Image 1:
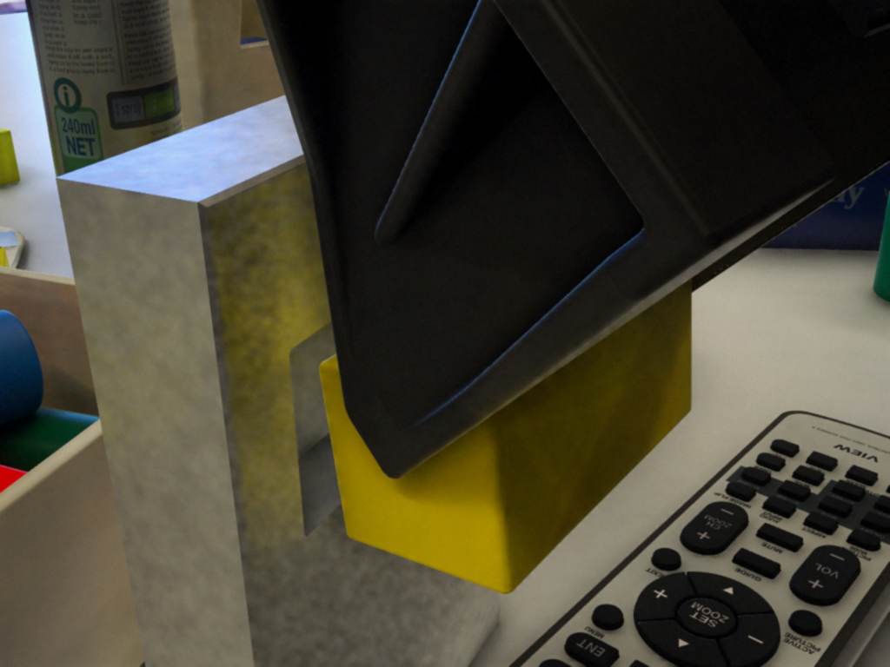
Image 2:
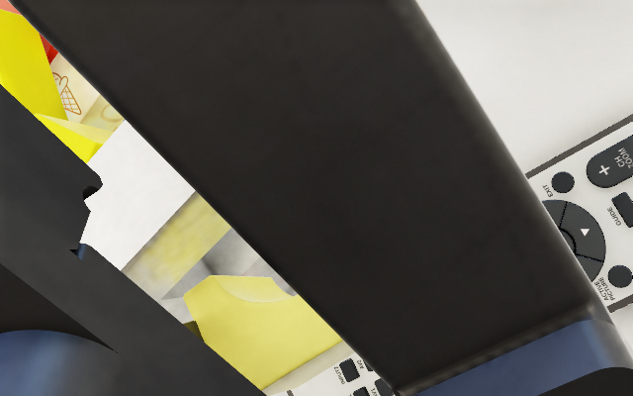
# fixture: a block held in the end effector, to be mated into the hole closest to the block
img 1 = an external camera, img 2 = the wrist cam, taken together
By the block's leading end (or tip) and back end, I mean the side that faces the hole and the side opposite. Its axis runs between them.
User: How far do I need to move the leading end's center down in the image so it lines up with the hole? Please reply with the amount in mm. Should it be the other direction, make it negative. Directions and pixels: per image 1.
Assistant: -0.2

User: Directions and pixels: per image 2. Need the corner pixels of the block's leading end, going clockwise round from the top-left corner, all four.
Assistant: (180, 294), (375, 157), (417, 177), (245, 293)

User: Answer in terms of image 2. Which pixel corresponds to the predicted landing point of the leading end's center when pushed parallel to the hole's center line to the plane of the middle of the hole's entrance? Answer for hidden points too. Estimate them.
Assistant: (281, 210)

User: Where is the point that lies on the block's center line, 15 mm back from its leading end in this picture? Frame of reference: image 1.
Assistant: (525, 391)

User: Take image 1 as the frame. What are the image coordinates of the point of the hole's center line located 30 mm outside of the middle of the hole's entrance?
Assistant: (569, 399)

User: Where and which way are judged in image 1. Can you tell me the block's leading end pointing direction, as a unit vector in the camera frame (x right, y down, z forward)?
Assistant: [-0.79, -0.17, 0.59]

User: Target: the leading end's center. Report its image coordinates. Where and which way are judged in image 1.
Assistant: (449, 372)

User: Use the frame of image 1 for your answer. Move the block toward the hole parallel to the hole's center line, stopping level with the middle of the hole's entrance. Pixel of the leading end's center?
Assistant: (406, 362)

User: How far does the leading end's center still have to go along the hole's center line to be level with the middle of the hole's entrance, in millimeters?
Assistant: 8.2 mm

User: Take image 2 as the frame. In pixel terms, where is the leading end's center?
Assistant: (301, 234)

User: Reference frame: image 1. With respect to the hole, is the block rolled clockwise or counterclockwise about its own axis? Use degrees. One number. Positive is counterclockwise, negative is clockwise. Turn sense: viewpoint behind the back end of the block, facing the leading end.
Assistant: 1

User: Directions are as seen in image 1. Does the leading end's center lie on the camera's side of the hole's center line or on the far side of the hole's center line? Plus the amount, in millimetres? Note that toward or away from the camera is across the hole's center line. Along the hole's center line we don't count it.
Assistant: 2.3 mm to the far side

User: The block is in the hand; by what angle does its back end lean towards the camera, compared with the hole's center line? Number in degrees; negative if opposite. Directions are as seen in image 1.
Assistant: 12

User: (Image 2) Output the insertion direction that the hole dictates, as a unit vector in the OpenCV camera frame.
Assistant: [-0.62, -0.73, 0.29]

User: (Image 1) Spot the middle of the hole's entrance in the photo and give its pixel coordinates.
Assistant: (401, 360)

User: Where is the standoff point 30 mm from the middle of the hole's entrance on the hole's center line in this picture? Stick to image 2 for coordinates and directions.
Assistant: (350, 308)

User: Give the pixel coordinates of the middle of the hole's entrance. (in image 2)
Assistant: (274, 215)
